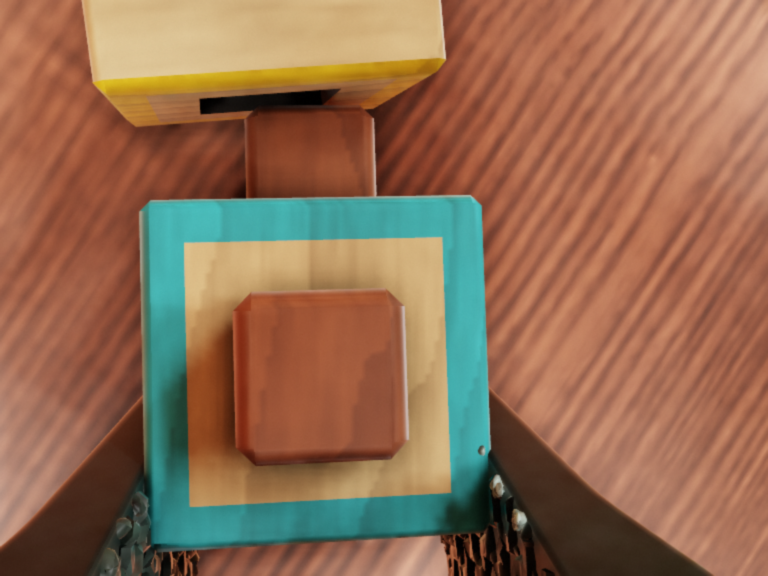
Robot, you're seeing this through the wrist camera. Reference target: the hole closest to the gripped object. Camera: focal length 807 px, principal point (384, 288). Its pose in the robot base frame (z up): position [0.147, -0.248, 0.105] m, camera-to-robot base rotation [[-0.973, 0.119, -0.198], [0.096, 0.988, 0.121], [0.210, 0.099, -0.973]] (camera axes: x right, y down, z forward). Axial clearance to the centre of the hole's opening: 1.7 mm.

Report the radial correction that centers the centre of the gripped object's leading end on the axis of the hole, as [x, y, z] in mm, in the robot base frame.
[4.7, 0.0, 2.3]
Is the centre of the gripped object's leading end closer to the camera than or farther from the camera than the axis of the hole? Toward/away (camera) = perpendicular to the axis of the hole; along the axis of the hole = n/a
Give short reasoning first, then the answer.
Leading end at (308, 118), hole at (266, 102)
Gap along the axis ≈ 1.7 mm
Pushed straight in, it lands at (307, 102)
Its miss has a component of 3.0 px farther from the camera
Scale that way ≈ 1.07 px/mm
Offset = 3.0 / 1.07 = 2.8 mm
Final answer: Farther
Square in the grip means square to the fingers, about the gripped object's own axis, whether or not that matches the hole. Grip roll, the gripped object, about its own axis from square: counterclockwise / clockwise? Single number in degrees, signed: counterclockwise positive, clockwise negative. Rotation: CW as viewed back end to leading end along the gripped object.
-1
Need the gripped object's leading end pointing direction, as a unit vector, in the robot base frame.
[-0.10, -0.98, -0.15]
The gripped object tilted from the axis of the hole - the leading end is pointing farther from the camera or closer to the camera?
Farther
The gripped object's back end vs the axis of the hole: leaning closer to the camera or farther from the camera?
Closer
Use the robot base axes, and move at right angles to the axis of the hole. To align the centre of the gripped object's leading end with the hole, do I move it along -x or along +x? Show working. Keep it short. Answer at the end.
Move right ≈ -4.4 mm, along [-0.99, 0.00, 0.11]
Move farther from the camera ≈ -2.8 mm, along [-0.11, 0.00, -0.99]
x: -4.4 × -0.99 + -2.8 × -0.11 = 4.7 mm
Final answer: +x
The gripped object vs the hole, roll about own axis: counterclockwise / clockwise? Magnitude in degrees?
Counterclockwise, 6 degrees
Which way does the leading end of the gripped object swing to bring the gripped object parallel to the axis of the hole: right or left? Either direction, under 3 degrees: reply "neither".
Left
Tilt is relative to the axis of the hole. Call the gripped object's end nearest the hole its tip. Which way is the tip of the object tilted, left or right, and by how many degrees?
Right, 5 degrees
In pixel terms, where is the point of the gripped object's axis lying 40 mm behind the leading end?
(319, 481)
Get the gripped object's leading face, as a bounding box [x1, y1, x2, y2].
[243, 101, 374, 132]
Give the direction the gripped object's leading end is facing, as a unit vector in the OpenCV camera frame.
[-0.03, -1.00, 0.04]
